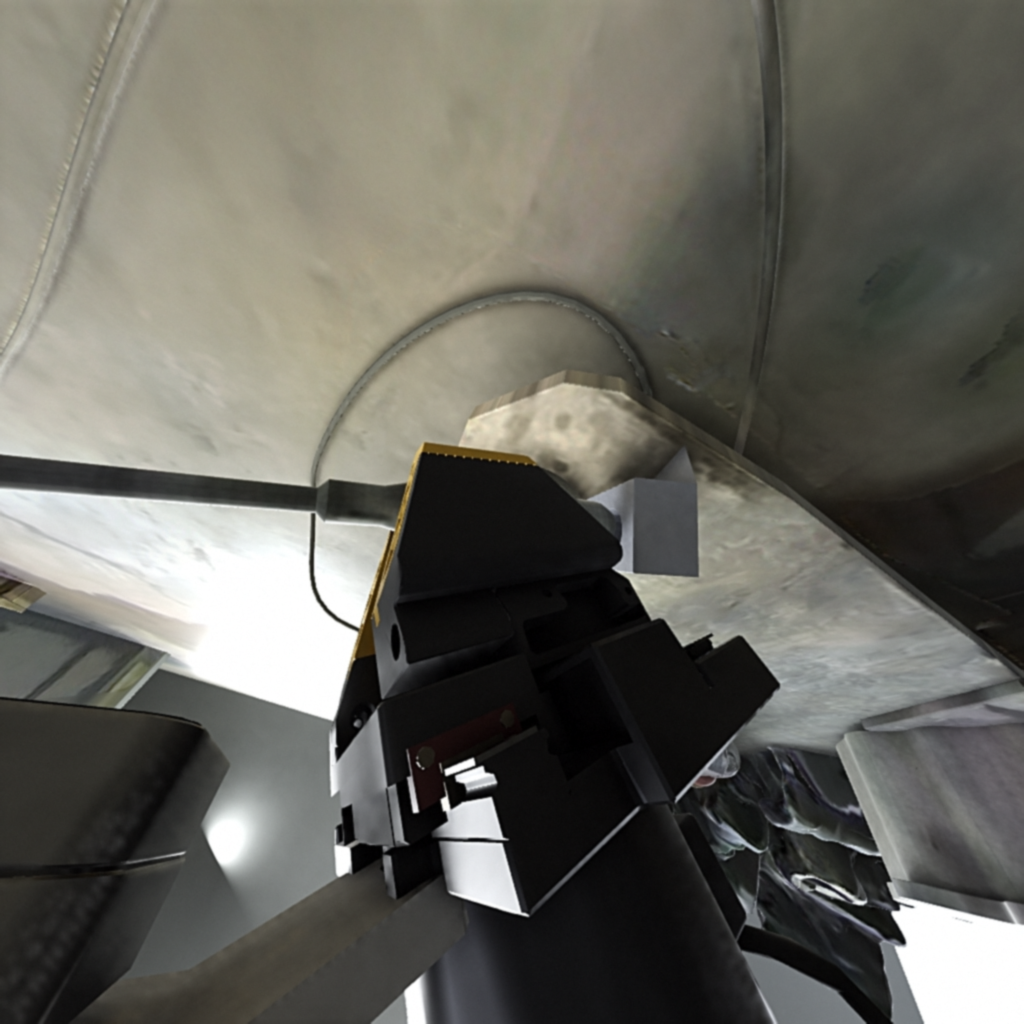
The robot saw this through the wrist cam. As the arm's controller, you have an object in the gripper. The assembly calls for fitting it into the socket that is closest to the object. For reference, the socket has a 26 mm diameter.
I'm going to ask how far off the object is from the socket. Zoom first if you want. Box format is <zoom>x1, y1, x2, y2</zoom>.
<zoom>540, 470, 670, 600</zoom>
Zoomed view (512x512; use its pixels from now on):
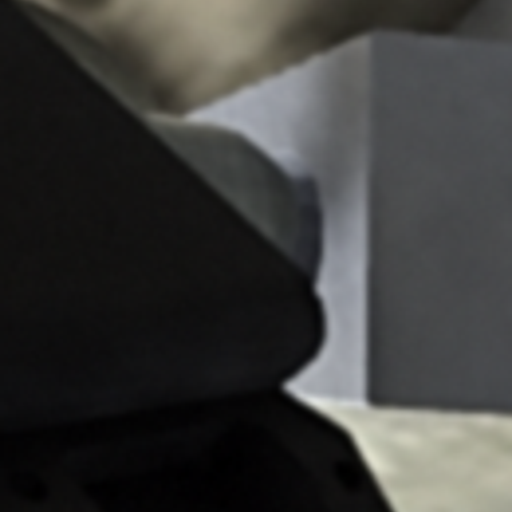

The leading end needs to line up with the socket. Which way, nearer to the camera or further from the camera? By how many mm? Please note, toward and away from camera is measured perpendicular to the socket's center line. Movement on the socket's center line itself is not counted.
Further, 4.8 mm

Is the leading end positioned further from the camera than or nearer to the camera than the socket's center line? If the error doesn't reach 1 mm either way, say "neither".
Nearer

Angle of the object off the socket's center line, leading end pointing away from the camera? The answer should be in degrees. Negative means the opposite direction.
+24

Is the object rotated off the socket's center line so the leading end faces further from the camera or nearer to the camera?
Further

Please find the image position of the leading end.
(245, 218)

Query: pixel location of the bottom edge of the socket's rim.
(269, 341)

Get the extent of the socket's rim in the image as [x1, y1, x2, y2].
[236, 148, 322, 340]

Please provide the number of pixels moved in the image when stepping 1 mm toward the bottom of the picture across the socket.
7.3

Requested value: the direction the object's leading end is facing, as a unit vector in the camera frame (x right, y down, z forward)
[0.84, 0.08, 0.53]

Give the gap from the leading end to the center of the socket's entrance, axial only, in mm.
6.9 mm

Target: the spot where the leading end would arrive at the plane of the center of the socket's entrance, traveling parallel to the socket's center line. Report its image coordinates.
(294, 222)
